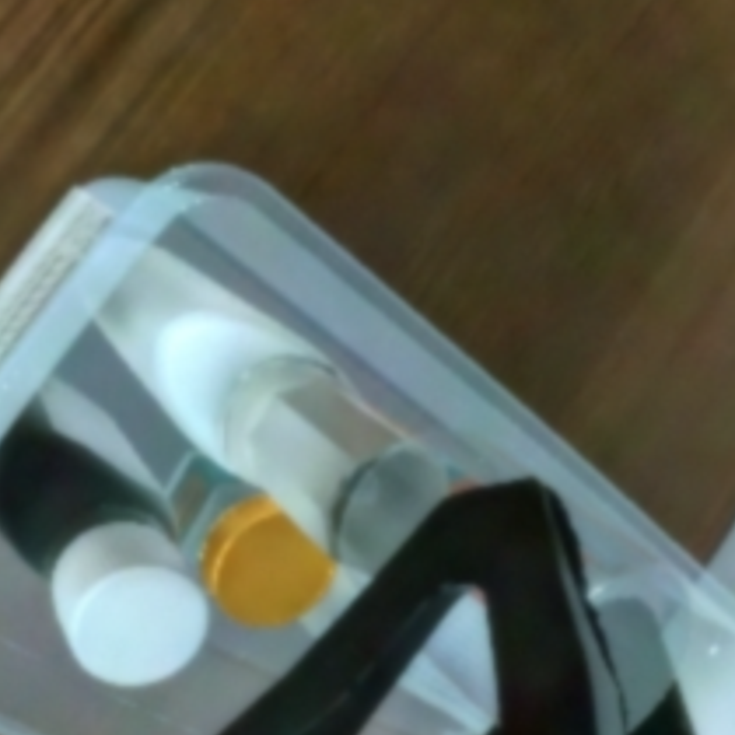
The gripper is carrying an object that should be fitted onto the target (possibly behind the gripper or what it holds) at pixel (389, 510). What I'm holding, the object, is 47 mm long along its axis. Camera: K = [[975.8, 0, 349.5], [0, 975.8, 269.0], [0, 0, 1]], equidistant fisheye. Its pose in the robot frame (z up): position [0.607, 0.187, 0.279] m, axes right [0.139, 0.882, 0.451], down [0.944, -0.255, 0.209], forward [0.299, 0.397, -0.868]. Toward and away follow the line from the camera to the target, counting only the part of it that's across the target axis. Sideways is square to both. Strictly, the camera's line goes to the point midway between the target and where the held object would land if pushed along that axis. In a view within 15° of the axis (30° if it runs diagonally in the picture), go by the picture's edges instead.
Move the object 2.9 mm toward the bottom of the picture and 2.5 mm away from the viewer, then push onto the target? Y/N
Yes. It's already straight, so go ahead.
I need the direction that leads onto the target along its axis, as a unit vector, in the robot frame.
[0.00, 0.00, -1.00]
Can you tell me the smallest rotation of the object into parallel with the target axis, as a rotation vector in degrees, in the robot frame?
[-1, -1, 0]
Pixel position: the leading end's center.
(427, 519)
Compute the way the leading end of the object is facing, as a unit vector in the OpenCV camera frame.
[-0.44, -0.22, 0.87]
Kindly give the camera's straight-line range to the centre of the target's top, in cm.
17.0 cm
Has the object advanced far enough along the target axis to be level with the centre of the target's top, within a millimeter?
no
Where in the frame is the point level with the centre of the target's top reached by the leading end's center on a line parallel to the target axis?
(391, 490)
